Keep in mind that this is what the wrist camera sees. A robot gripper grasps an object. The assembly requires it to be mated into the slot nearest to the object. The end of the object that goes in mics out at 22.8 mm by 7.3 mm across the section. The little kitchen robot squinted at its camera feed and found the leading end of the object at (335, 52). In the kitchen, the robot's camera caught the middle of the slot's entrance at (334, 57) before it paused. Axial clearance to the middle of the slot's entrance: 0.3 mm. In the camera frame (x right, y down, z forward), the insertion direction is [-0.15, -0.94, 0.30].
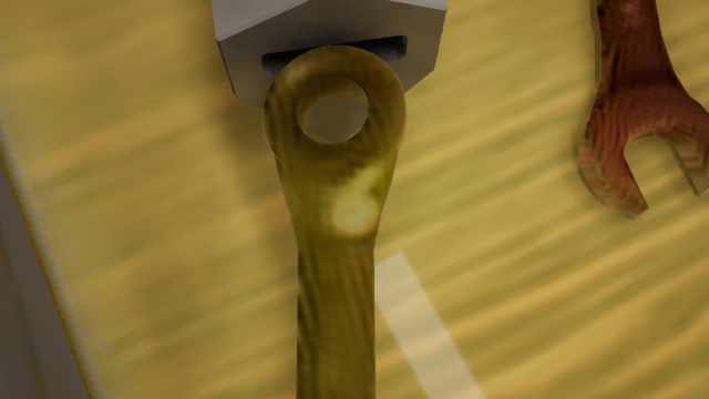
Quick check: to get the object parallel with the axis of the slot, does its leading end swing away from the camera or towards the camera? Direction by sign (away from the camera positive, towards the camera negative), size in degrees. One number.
0

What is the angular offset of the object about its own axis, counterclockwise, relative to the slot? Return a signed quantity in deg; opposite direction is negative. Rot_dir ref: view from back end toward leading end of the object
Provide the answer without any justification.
9

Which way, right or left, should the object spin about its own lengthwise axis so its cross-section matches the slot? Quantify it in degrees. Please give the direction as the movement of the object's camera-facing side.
9° right

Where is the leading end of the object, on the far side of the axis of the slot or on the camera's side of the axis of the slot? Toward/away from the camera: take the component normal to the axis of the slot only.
camera's side

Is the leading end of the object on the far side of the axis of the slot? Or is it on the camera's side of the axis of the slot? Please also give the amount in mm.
2.2 mm to the camera's side

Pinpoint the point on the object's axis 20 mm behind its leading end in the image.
(336, 168)

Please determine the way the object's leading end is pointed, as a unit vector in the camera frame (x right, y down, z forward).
[-0.01, -0.96, 0.29]

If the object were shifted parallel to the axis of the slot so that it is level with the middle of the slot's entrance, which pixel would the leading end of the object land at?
(335, 50)

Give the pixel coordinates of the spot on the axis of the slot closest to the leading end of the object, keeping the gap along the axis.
(335, 58)
